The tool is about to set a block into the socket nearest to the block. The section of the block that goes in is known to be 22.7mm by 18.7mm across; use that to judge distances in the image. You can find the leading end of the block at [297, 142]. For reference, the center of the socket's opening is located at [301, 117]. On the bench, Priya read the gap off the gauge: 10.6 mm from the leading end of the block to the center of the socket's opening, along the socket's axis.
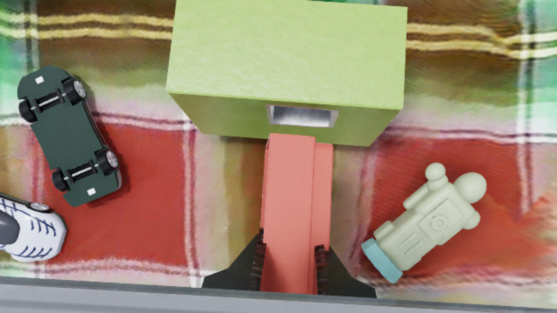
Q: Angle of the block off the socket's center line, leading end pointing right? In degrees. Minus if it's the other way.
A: -1
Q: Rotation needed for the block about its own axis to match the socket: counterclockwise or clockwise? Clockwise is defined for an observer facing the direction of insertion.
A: counterclockwise
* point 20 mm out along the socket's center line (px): [297, 177]
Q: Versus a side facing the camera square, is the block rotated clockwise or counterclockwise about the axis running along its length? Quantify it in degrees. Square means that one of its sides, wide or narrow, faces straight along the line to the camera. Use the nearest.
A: 6 deg clockwise
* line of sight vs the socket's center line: 76 deg
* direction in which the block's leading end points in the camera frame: [0.06, -0.98, 0.17]
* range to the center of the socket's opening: 16.7 cm
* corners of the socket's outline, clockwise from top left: [269, 105], [335, 110], [329, 127], [272, 123]
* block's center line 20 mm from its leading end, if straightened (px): [292, 207]
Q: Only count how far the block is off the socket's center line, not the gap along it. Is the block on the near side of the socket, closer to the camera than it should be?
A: Yes
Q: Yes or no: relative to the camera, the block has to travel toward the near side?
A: No
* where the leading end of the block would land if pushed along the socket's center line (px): [300, 109]
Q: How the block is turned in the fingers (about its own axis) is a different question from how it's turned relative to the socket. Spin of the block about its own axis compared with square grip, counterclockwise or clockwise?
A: clockwise
